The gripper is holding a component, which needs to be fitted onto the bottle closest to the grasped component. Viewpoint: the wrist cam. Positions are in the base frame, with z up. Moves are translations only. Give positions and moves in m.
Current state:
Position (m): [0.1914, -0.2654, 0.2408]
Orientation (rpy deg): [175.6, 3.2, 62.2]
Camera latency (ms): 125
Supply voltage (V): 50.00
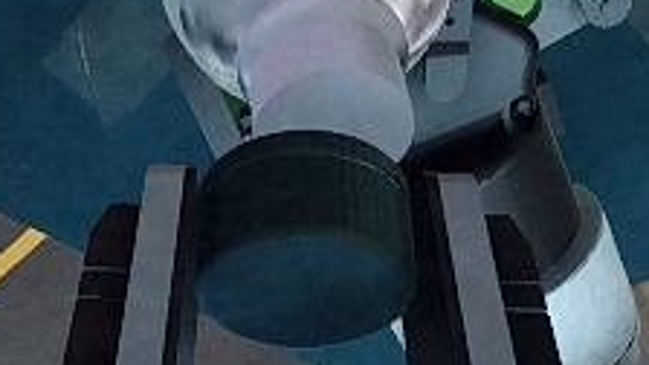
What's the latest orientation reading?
[175.6, 3.2, 62.2]
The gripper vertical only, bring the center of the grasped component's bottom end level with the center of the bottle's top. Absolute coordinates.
[0.1914, -0.2654, 0.2254]
